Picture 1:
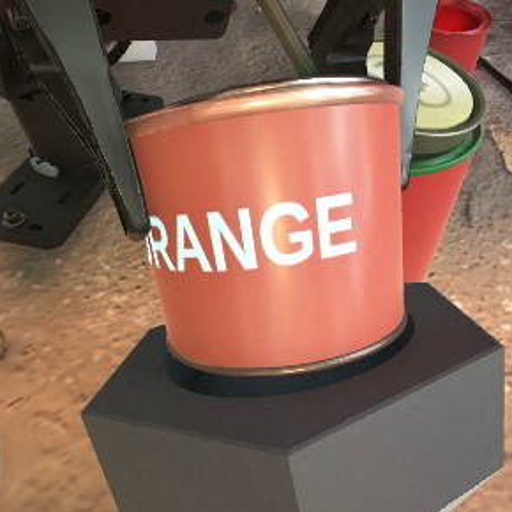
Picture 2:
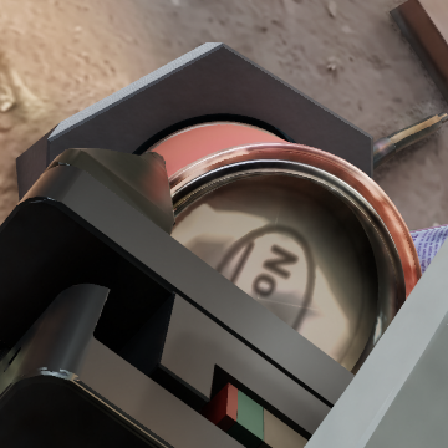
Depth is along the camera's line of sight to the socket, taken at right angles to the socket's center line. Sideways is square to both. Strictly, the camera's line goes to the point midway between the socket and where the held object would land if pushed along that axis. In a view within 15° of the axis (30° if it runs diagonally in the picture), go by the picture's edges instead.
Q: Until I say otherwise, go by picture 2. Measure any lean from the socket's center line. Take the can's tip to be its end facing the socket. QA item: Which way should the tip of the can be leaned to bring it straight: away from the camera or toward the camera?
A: The tip should be leaned 3° toward the camera.
